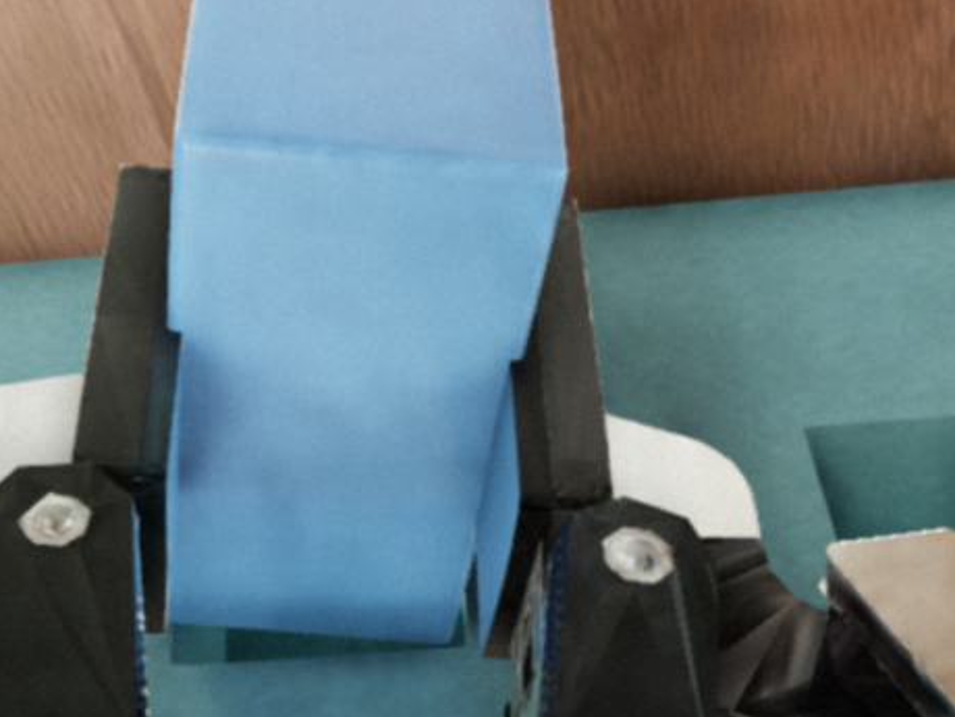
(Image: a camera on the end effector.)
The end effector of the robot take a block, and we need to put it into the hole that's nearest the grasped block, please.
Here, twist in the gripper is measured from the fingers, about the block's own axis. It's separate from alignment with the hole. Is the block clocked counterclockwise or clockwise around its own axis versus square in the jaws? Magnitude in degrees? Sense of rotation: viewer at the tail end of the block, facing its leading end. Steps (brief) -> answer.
Across its leading end, its midline runs from [171, 508] to [448, 531]
Square in the fingers, that would run from [171, 510] to [448, 530]
So it's rolled about 1° clockwise
=> 1° clockwise
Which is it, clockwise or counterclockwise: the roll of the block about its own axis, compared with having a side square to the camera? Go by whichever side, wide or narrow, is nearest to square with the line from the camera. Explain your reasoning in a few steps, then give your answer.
Across its leading end, its midline runs from [171, 508] to [448, 531]
Square to the camera, that would run from [172, 502] to [448, 538]
So it's rolled about 3° counterclockwise
=> Counterclockwise
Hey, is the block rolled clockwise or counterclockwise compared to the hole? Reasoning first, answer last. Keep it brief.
Across its leading end, its midline runs from [171, 508] to [448, 531]
Matched to the hole, that would run from [170, 513] to [448, 527]
So it's rolled about 3° clockwise
=> Clockwise
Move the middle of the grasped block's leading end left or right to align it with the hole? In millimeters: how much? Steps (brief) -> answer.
Leading end at [310, 520], hole at [317, 539]
Gap along the axis ≈ 3.1 mm
Pushed straight in, it lands at [313, 539]
Its miss has a component of 3.6 px left
Scale that way ≈ 9.49 px/mm
Offset = 3.6 / 9.49 = 0.4 mm
=> 0.4 mm right
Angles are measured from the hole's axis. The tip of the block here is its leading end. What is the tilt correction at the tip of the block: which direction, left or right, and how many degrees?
Right, 11°
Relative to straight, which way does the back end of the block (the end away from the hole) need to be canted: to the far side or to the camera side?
Far side
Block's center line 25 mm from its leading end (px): [331, 351]
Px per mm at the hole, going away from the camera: 7.2
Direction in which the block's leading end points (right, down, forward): [-0.07, 0.69, 0.72]
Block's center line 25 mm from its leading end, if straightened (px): [280, 344]
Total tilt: 11°
